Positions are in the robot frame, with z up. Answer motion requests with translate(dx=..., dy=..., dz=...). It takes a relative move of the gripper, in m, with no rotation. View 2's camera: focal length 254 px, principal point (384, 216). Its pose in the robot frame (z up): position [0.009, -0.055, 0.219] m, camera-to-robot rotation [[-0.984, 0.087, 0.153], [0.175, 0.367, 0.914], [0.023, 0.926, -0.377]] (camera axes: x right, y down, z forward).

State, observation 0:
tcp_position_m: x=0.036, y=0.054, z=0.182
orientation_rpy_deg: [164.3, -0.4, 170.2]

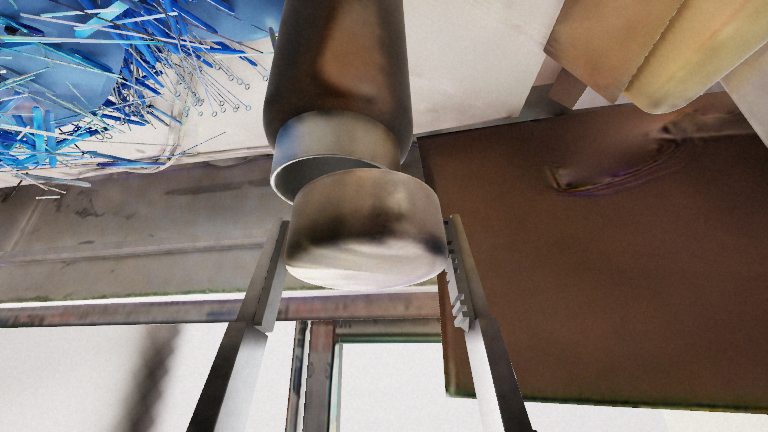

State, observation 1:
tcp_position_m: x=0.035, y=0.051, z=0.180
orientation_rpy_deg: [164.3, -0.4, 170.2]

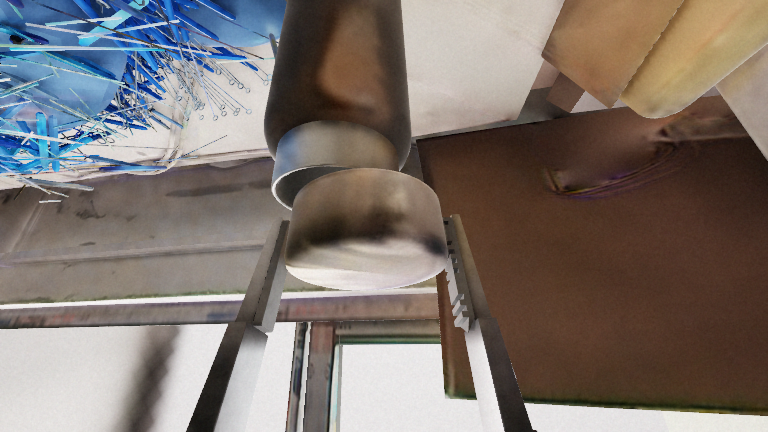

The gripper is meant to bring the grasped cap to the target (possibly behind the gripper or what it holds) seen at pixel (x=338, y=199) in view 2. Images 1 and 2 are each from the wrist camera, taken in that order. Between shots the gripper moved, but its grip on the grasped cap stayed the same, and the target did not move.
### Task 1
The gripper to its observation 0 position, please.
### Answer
translate(dx=0.001, dy=0.003, dz=0.002)
